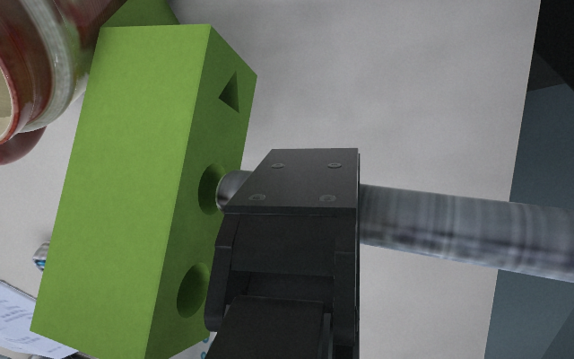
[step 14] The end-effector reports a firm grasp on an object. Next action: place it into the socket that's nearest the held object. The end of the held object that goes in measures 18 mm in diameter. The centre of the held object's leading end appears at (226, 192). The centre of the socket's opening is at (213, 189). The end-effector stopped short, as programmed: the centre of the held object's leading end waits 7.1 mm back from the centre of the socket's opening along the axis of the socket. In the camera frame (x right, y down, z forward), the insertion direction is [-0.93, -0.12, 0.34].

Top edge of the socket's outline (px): (217, 163)
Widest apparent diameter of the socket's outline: 53 px
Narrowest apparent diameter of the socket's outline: 28 px
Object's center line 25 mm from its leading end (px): (294, 203)
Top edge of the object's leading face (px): (229, 171)
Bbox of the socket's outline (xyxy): [197, 162, 227, 215]
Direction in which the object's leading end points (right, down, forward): [-0.93, -0.12, 0.34]
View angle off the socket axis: 58.5 degrees
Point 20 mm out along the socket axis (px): (264, 197)
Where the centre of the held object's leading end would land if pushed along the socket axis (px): (208, 190)
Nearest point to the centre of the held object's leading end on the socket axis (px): (230, 191)
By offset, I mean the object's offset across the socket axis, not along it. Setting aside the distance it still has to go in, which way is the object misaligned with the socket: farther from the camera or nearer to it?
Nearer
